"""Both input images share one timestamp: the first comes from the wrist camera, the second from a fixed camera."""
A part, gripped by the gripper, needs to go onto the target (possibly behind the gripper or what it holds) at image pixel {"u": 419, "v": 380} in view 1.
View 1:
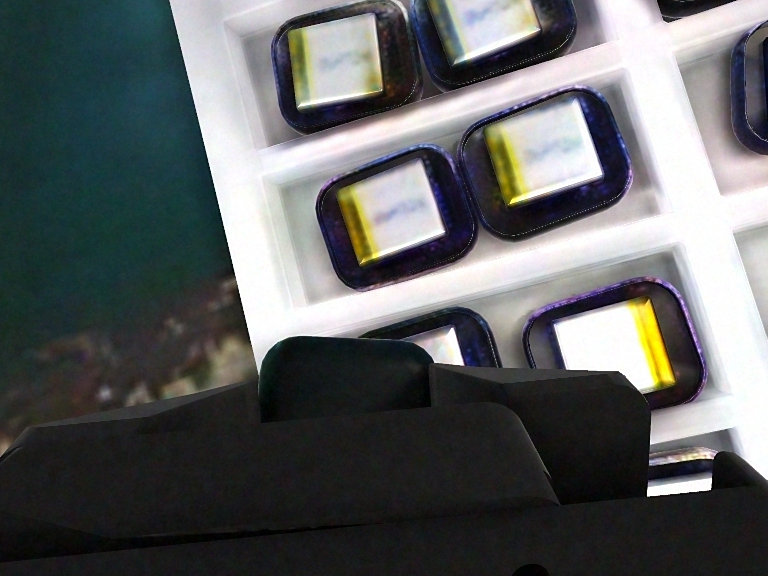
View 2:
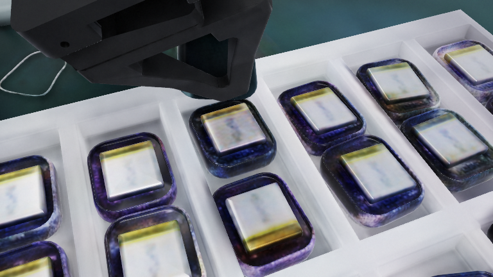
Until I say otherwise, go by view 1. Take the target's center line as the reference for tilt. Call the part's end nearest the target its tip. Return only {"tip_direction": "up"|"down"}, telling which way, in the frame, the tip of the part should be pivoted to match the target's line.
{"tip_direction": "up"}
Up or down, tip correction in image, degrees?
Up 5°
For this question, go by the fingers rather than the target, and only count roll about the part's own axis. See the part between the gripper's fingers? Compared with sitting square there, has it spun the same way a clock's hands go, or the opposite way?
It has spun the same way as a clock's hands, by 8°.
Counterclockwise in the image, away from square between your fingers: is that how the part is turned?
No
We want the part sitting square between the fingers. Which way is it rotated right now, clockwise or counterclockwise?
Right now it's rotated clockwise, by 8°.
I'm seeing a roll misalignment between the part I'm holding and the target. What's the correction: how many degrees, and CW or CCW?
18° CCW
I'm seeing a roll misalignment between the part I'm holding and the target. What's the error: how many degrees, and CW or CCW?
18° CW
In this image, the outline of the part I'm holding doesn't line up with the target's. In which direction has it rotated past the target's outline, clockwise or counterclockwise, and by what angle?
Clockwise, 18°.
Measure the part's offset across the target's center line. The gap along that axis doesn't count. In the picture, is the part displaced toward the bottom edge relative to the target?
Yes
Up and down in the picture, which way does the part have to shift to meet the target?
Up
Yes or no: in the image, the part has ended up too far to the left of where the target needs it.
Yes
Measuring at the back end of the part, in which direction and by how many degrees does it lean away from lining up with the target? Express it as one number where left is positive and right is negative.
-12°
